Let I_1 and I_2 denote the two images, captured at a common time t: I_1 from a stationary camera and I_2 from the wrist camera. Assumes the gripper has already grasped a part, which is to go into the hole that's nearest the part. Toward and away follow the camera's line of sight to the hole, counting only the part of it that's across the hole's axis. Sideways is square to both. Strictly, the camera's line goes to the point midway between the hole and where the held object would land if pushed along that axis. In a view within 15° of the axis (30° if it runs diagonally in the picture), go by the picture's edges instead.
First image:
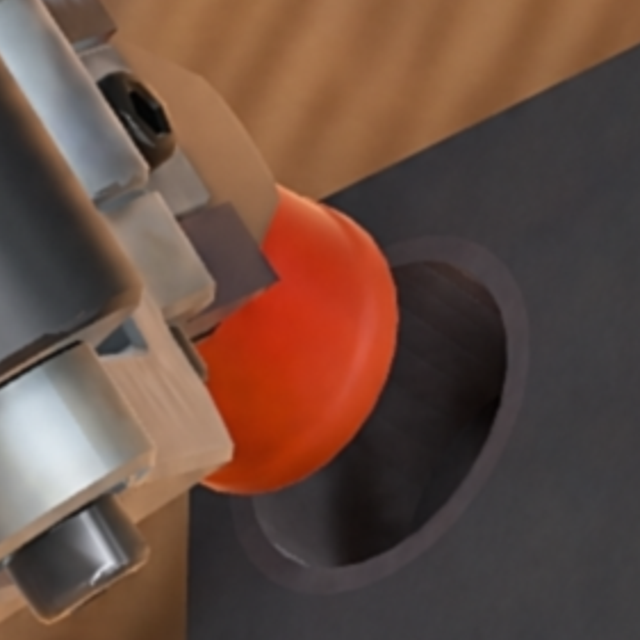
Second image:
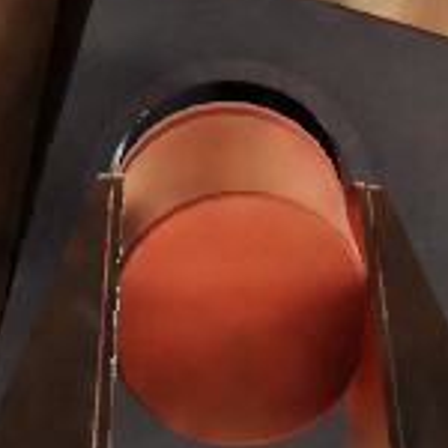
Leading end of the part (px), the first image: x=277, y=352
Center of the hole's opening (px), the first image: x=376, y=413
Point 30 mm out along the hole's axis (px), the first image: x=28, y=184
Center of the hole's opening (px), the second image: x=229, y=206
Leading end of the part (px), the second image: x=226, y=216
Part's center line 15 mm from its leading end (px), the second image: x=234, y=278
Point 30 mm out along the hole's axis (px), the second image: x=232, y=254
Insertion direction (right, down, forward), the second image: [0.00, -0.08, 1.00]
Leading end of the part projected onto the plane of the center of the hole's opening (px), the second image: x=225, y=204
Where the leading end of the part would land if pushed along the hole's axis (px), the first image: x=373, y=415
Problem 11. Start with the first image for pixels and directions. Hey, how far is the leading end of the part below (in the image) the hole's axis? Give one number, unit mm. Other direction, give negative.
0
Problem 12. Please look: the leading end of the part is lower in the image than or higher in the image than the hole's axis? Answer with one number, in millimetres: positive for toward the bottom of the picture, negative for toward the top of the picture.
0
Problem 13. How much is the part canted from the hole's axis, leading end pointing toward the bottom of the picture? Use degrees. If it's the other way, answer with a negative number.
-3
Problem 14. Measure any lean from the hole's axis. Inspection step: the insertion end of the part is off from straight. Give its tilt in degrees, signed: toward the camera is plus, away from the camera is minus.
-9°
